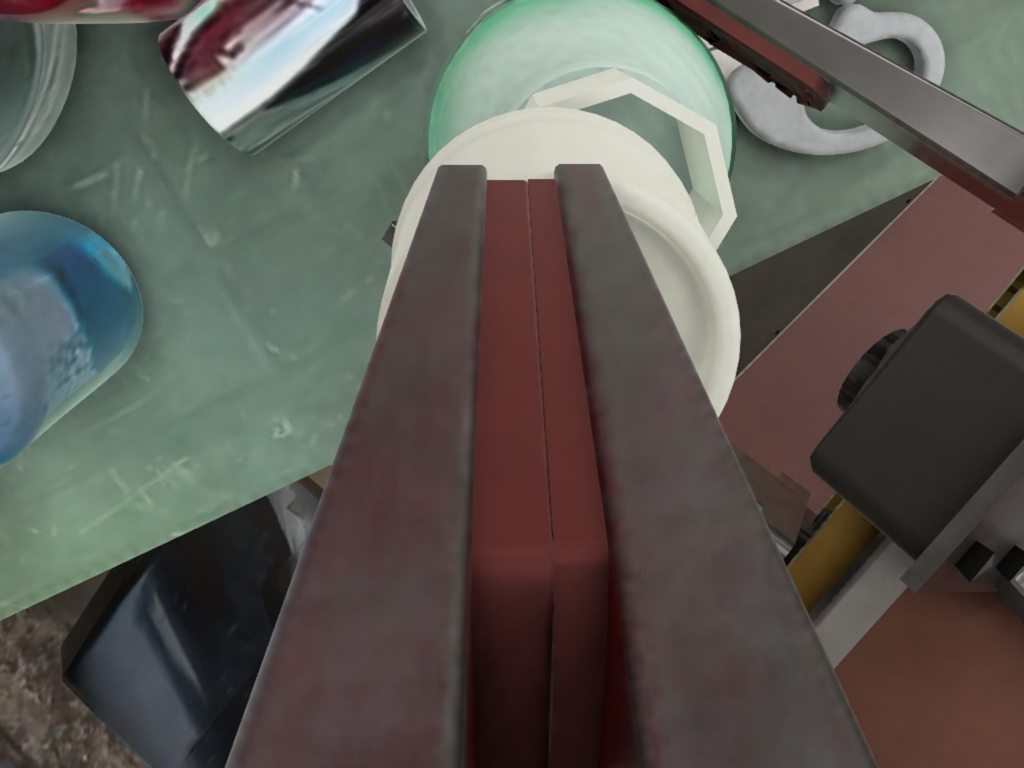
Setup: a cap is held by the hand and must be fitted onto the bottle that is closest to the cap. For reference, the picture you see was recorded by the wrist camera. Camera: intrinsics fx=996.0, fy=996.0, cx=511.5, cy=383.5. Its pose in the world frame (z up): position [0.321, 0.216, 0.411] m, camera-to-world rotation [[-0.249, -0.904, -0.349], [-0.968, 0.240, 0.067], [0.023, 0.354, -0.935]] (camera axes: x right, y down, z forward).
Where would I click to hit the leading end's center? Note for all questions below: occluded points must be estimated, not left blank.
(545, 259)
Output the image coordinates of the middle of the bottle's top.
(616, 205)
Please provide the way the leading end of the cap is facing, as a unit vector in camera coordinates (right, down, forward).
[-0.01, -0.41, 0.91]
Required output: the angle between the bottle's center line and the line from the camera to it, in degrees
13
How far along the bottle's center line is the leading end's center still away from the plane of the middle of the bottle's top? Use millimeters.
Unclear from nearly end-on: probably 0 to 9 mm. A side view would help.
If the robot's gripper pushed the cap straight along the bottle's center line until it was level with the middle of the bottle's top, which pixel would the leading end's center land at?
(543, 250)
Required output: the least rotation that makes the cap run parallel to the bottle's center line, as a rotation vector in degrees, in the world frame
[2, 3, 0]
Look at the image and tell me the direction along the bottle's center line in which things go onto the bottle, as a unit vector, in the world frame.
[0.00, 0.00, -1.00]
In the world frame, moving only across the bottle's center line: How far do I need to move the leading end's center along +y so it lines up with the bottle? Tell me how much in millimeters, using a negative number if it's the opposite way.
-9
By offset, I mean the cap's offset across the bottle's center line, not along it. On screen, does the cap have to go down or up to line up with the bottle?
Up
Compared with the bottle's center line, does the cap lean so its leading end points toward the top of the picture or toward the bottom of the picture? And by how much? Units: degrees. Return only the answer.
3° up
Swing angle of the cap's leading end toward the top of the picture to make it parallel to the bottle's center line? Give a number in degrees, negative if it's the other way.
-3
